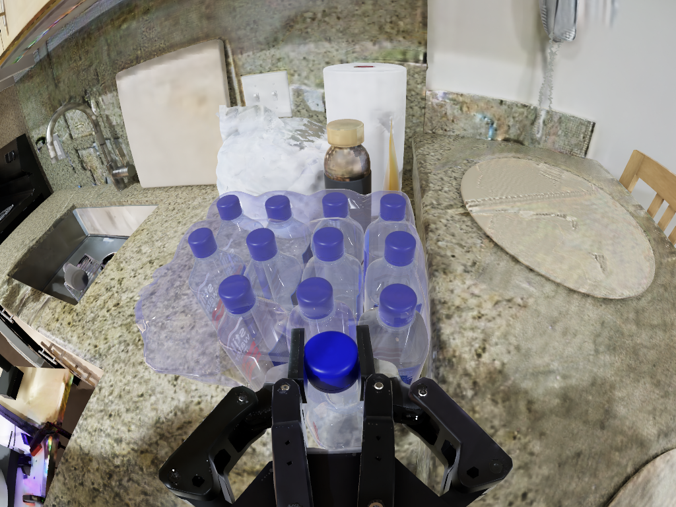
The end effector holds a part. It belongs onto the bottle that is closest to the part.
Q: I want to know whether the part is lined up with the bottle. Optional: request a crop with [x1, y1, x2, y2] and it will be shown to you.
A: [280, 330, 390, 440]
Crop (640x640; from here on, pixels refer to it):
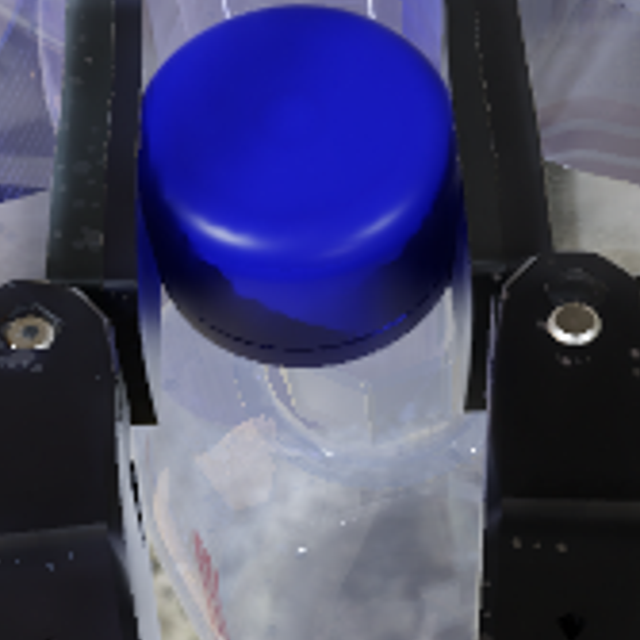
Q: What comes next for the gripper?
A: Tilt the part's upper end 5.2° toward the camera, pivoting on its bottom. Move the part 5.7 mm right. Then slide it straight on.
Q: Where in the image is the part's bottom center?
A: (307, 235)
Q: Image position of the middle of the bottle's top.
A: (372, 288)
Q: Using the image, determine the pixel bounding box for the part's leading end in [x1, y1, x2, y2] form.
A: [155, 112, 460, 369]
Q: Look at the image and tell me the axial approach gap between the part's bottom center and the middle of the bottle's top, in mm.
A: 15.5 mm
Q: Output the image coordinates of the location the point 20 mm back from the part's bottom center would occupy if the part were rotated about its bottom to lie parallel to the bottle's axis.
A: (291, 137)
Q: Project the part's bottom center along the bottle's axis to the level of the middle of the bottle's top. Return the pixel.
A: (318, 298)
